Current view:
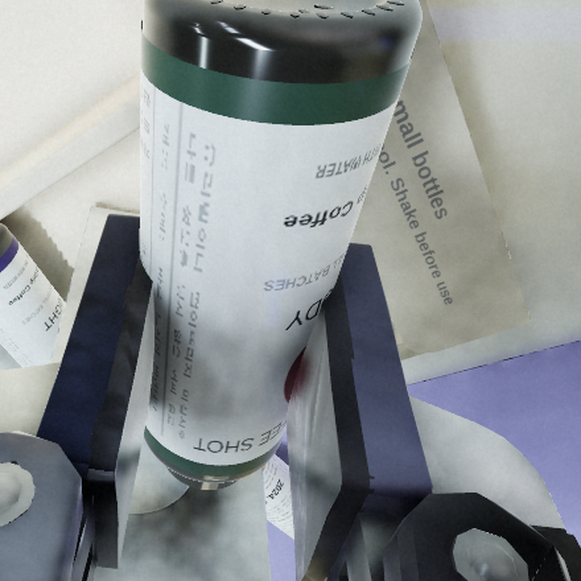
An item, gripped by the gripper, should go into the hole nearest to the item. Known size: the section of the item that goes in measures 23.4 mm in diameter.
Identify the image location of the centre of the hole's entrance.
(133, 452)

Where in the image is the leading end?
(206, 449)

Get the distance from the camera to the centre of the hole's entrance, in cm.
10.4 cm

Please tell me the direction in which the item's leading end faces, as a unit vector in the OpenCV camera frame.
[-0.05, 0.68, 0.73]

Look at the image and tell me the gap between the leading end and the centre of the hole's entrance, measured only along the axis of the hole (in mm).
7

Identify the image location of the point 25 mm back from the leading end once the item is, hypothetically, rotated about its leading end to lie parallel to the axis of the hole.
(243, 354)

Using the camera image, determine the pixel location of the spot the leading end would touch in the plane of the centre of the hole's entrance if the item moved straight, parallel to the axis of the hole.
(197, 469)

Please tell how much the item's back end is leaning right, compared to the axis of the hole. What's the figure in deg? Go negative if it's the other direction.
-6.9

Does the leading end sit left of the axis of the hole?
no

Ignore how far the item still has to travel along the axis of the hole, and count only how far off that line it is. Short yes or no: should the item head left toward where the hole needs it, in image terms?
Yes

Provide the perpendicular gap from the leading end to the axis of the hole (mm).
12
